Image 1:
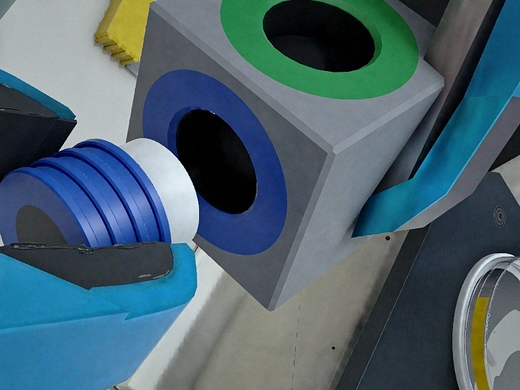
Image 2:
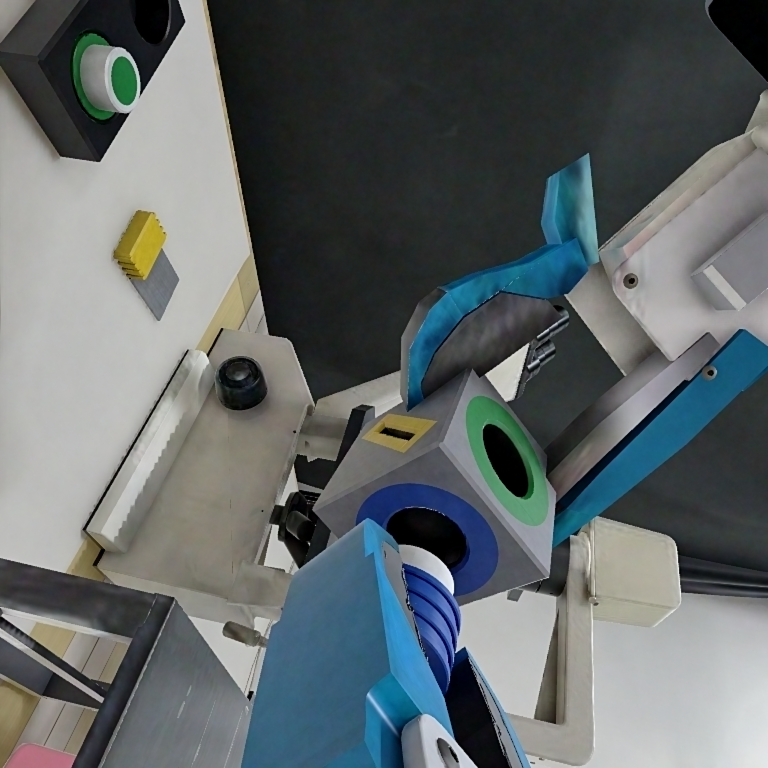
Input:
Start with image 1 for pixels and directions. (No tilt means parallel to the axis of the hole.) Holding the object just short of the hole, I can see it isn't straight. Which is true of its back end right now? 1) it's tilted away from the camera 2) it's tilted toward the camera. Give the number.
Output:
2
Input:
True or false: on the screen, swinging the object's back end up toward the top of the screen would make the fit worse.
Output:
True
